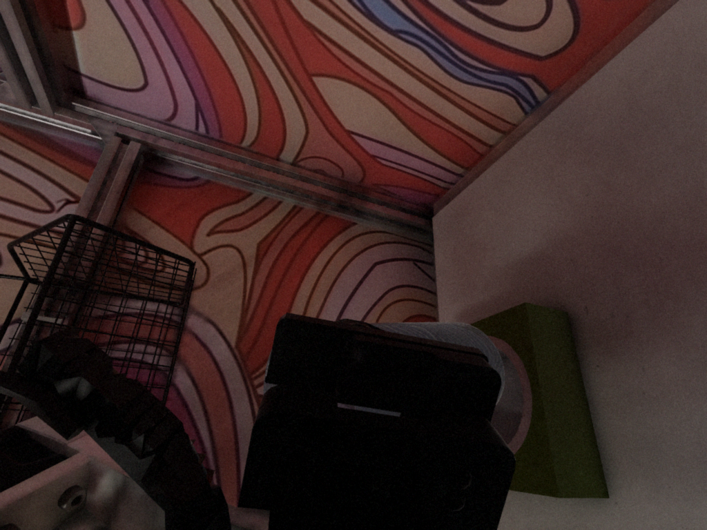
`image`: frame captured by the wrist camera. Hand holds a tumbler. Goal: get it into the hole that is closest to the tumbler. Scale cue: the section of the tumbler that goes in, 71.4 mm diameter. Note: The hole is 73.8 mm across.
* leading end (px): [461, 367]
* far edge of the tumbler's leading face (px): [425, 367]
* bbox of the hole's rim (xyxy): [452, 345, 523, 451]
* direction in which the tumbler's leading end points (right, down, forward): [0.74, 0.04, 0.67]
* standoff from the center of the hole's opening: 19.7 mm
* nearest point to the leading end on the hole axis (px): [461, 392]
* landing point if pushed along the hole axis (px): [482, 371]
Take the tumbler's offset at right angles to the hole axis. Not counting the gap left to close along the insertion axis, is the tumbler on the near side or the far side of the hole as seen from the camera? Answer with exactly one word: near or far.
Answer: far
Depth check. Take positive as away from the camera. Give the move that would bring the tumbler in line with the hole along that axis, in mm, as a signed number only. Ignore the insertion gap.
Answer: -1.9
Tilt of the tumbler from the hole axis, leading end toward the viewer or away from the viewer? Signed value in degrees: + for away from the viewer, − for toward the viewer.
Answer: +20
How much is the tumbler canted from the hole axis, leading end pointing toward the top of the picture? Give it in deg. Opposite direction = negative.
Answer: +13
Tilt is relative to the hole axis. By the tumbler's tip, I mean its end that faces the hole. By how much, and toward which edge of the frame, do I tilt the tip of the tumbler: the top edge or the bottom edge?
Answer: 13° toward the bottom edge
